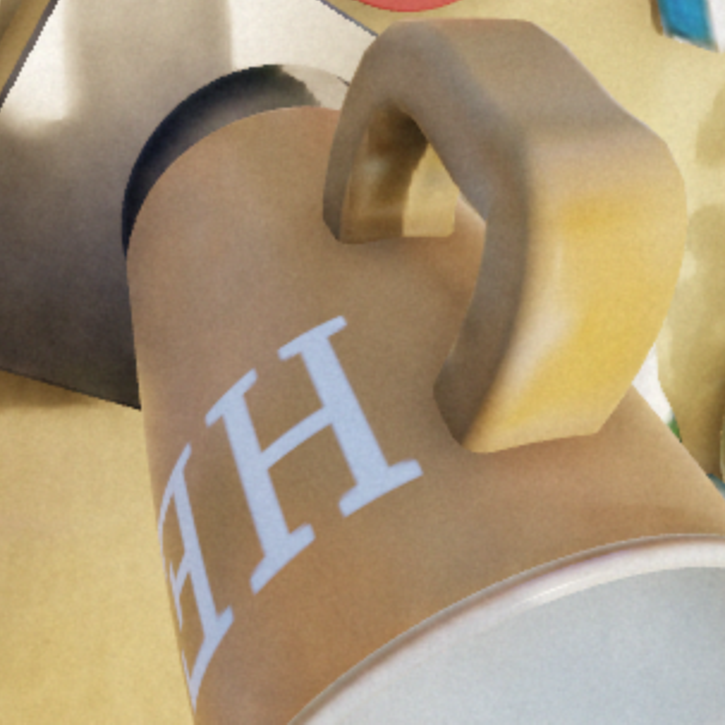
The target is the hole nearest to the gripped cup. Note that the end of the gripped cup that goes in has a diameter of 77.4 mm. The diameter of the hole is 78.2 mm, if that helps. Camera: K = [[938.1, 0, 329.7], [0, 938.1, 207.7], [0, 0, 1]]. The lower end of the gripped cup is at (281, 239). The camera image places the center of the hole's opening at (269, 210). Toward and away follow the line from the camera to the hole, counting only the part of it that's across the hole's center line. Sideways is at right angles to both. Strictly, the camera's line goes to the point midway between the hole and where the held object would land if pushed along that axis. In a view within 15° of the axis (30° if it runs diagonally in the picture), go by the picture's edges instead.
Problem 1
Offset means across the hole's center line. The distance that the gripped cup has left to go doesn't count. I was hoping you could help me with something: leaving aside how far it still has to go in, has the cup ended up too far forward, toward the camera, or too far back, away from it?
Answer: forward

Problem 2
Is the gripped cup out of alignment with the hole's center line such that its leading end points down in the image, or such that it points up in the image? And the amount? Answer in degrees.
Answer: Up, 12°

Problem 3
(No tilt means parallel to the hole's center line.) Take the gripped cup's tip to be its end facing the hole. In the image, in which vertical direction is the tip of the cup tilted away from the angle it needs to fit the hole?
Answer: Up

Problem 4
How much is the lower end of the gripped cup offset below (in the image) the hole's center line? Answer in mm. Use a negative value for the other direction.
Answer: 3

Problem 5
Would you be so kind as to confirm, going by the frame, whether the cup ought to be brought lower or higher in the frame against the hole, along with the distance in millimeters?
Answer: Higher, 3 mm
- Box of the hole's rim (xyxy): [121, 63, 399, 342]
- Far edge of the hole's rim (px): (352, 293)
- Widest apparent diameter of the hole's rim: 299 px
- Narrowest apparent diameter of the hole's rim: 256 px
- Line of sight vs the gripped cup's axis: 40°
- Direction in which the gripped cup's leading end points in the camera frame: [-0.32, -0.55, 0.77]
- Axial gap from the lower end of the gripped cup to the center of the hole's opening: 18 mm
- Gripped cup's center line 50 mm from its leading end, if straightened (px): (377, 336)
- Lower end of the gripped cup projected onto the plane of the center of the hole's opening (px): (255, 212)
